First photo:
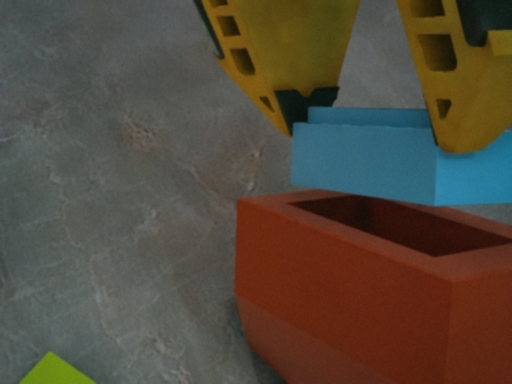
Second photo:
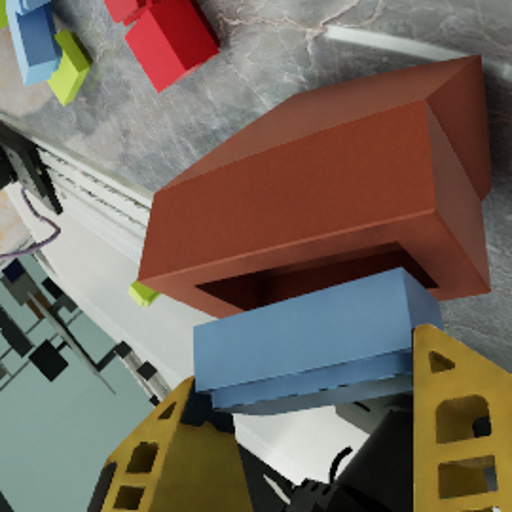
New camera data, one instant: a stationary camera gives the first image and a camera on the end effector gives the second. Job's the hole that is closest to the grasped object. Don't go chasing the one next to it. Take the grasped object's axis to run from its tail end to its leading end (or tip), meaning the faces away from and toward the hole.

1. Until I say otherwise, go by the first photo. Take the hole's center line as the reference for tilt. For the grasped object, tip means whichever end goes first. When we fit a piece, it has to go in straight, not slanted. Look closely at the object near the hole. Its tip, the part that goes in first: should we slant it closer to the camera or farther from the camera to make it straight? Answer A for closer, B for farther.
B
